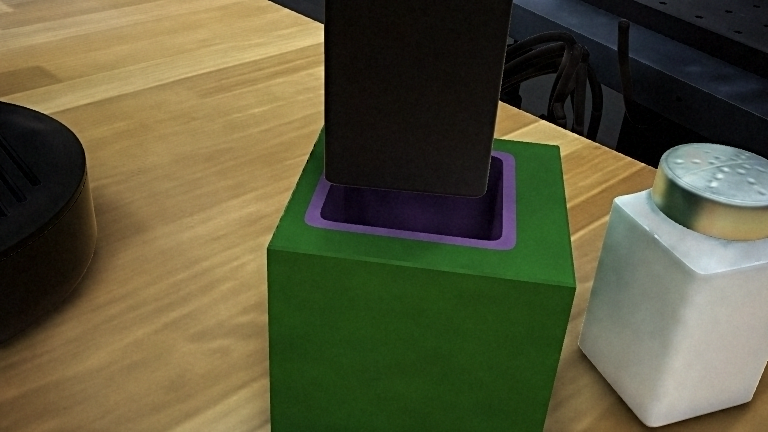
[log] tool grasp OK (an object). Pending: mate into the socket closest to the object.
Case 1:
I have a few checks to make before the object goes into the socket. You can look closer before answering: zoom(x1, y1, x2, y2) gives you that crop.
zoom(240, 0, 600, 360)
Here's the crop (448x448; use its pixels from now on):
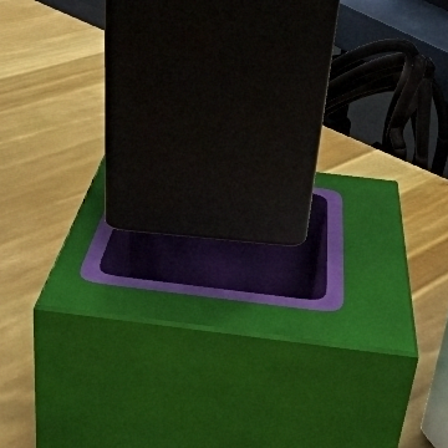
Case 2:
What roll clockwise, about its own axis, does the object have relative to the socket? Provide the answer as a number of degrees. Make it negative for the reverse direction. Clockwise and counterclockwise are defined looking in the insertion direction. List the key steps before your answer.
Across its bottom, its midline runs from (117, 182) to (306, 199)
Matched to the socket, that would run from (118, 181) to (306, 201)
So it's rolled about 2° counterclockwise
=> -2
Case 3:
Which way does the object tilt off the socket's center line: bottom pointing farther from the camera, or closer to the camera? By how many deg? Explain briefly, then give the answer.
If it were straight, the object would be seen about 62° from end-on
It's seen about 59° from end-on
Its upper end leans 62 - 59 = 3° closer to the camera, so its bottom points farther from the camera
=> Farther, 3°
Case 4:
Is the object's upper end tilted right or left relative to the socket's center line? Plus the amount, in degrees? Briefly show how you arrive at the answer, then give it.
Bottom at (211, 191)
30 mm back along its center line: (222, 40)
If it were straight, that would be at (224, 36)
The difference has a component of 2.3 px left
At about 5.85 px/mm, that's 2.3 / 5.85 = 0.4 mm
Its upper end leans asin(0.4 / 30) = 1° that way, so its bottom points right
=> Left, 1°
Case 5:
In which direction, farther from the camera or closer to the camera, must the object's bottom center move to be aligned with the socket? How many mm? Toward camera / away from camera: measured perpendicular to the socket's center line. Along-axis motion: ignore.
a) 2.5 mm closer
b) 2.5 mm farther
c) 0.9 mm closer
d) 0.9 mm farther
c
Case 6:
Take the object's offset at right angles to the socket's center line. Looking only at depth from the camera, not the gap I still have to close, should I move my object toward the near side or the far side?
Toward the near side.
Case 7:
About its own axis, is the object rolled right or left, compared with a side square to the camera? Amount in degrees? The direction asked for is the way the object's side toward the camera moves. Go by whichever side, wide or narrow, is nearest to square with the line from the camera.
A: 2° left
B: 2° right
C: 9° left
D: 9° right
A
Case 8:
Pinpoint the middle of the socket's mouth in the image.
(221, 231)
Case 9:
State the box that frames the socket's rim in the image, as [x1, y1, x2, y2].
[95, 173, 327, 302]
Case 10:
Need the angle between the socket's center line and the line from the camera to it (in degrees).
60°
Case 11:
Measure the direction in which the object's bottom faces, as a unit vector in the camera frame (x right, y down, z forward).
[-0.04, 0.81, 0.58]
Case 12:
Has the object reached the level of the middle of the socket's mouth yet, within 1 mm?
No
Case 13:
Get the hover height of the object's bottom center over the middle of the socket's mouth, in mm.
7.9 mm
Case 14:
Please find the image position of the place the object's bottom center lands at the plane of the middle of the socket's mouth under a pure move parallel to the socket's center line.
(208, 227)
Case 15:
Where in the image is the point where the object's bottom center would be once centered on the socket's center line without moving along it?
(224, 194)
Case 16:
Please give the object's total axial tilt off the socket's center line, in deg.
4°
